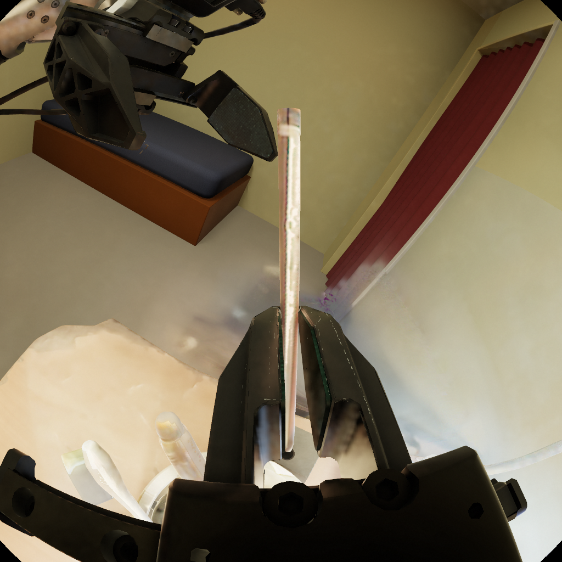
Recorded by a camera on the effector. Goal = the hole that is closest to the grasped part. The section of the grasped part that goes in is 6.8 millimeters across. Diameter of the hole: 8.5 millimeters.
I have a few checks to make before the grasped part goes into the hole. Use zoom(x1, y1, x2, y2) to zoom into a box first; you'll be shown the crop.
zoom(220, 400, 320, 500)
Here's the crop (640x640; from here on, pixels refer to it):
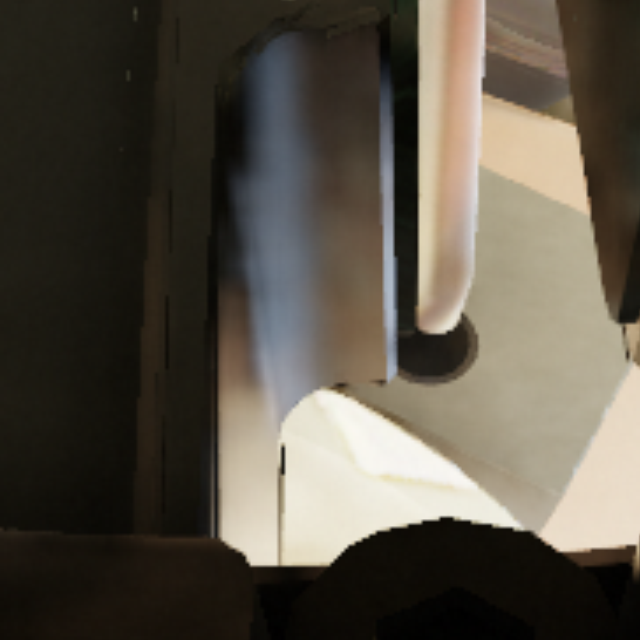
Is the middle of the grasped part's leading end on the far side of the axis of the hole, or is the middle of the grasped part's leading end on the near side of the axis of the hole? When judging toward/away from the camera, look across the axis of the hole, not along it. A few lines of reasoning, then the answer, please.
Leading end at [435, 313], hole at [426, 340]
Gap along the axis ≈ 2.4 mm
Pushed straight in, it lands at [431, 323]
Its miss has a component of 17.7 px to the far side
Scale that way ≈ 8.4 px/mm
Offset = 17.7 / 8.4 = 2.1 mm
So: far side
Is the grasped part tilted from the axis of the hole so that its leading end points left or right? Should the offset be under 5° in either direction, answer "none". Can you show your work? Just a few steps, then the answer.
Leading end at [435, 313]
50 mm back along its center line: [440, 3]
If it were straight, that would be at [545, 6]
The difference has a component of 100.4 px left
At about 13.02 px/mm, that's 100.4 / 13.02 = 7.7 mm
Its tail end leans asin(7.7 / 50) = 9° that way, so its leading end points right
So: right
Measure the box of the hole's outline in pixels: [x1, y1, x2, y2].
[382, 304, 469, 377]
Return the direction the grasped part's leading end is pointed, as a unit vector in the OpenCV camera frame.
[0.01, 0.91, 0.41]
